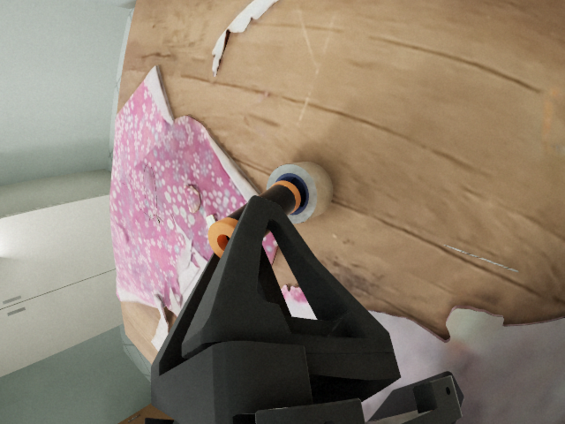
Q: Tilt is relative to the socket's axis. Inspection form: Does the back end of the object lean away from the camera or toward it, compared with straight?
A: The back end leans 4.2° toward the camera.
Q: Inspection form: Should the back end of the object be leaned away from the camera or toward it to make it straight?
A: The back end should be leaned 4.2° away from the camera.
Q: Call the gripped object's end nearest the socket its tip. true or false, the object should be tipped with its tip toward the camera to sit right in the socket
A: true
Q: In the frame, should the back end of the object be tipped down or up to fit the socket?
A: up
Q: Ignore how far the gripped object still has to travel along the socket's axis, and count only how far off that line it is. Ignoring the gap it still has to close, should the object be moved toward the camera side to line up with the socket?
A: Yes
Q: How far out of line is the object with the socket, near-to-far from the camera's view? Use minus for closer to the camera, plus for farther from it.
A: +1.5 mm
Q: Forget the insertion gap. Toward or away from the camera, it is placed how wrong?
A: Too far away from the camera
